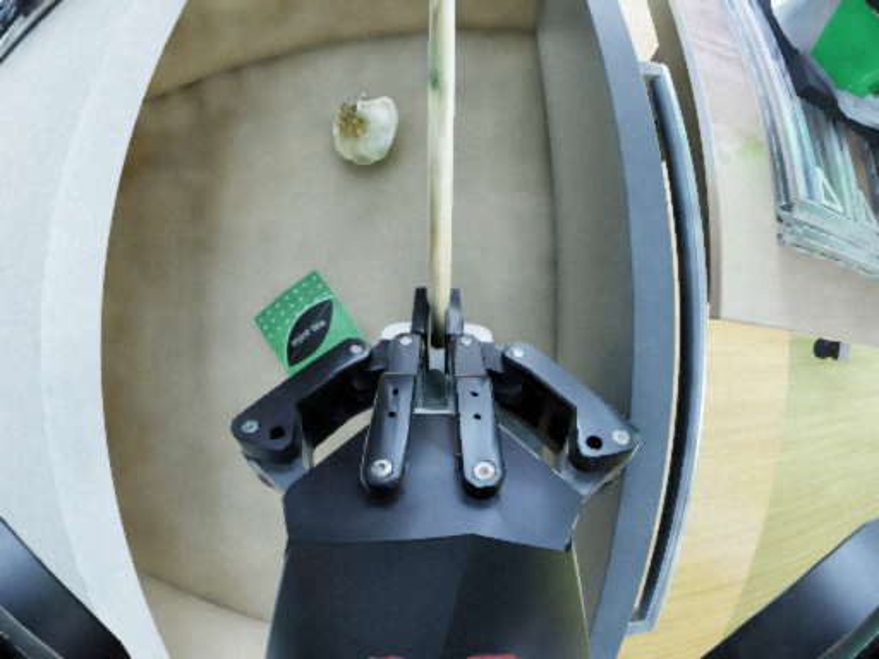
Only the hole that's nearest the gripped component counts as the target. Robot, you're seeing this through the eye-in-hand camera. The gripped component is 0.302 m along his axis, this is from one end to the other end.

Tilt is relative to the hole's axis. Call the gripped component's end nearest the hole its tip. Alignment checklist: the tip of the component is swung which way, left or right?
left

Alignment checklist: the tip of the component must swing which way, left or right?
right

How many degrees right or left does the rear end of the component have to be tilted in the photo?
4° left.

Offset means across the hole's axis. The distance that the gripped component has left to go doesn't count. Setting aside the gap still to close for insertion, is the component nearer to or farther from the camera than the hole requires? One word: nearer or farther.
farther

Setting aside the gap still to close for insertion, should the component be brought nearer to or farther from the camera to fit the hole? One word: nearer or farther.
nearer

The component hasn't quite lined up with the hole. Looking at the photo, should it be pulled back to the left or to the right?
It should be pulled back to the left.

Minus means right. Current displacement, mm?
-2.6 mm

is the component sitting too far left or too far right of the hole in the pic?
too far right

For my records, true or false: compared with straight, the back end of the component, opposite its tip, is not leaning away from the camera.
False

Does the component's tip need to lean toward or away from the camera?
It needs to lean away from the camera.
